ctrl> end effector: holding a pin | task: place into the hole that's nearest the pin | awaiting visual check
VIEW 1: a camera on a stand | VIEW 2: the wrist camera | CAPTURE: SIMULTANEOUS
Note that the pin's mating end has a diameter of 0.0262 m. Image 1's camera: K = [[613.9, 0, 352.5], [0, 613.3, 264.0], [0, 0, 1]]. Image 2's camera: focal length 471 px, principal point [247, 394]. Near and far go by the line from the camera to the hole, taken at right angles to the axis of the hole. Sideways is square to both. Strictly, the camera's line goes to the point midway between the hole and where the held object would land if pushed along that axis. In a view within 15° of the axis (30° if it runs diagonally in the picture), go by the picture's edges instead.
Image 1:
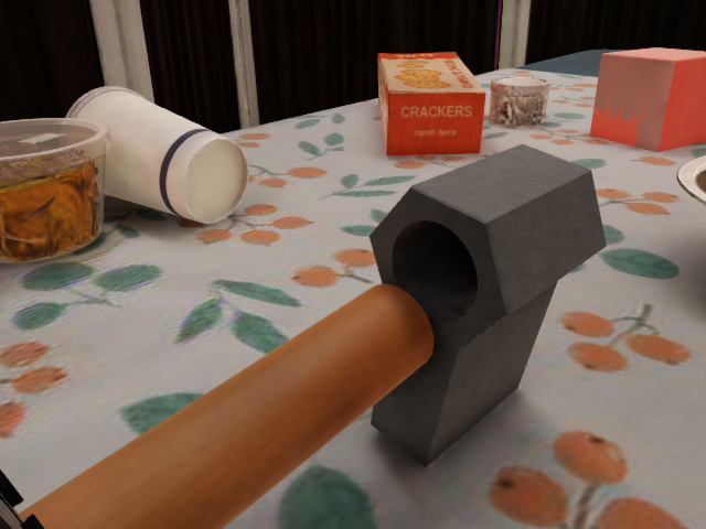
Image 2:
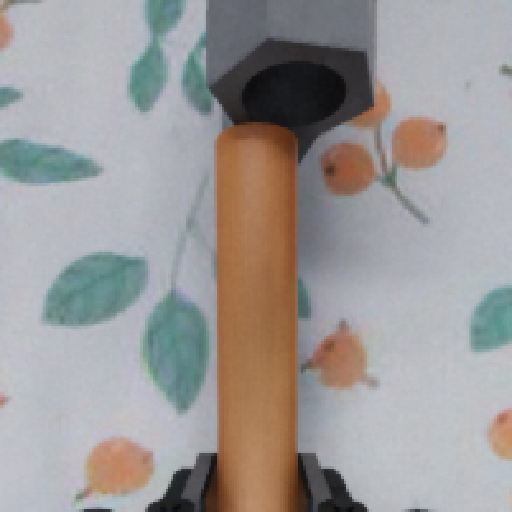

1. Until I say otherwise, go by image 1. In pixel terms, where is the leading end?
[399, 324]

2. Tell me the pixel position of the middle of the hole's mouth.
[432, 272]

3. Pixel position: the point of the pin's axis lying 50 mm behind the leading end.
[260, 424]

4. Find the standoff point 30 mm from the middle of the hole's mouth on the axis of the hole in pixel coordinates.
[351, 316]

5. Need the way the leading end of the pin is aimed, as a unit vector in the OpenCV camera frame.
[0.68, -0.41, 0.61]

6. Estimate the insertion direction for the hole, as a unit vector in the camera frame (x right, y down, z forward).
[0.70, -0.32, 0.64]

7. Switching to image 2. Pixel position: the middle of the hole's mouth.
[293, 97]

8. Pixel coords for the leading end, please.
[255, 140]

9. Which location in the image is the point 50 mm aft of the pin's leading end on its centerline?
[256, 307]

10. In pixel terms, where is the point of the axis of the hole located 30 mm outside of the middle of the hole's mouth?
[292, 212]

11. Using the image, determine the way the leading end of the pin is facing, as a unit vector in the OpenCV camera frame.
[-0.01, -0.99, -0.11]

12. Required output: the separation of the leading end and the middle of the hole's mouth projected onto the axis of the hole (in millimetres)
2 mm

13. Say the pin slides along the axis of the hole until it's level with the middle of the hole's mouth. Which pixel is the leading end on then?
[255, 135]

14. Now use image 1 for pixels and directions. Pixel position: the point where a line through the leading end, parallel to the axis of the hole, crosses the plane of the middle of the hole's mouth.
[402, 321]

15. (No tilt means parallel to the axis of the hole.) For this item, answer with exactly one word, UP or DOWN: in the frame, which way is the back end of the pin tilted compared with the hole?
DOWN

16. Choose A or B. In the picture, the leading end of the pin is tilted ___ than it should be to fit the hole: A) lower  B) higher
B

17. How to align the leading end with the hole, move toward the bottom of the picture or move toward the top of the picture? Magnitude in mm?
Up, 8 mm

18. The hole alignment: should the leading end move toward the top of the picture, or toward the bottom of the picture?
Up

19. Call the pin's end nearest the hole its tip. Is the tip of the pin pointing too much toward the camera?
Yes

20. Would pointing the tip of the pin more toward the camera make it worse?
Yes

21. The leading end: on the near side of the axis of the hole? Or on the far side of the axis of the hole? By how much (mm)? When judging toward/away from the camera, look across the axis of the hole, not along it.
Far side, 20 mm

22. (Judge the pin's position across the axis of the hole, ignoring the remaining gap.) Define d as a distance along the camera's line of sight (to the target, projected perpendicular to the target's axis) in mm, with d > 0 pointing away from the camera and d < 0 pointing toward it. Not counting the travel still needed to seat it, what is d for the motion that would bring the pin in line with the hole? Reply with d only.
-20
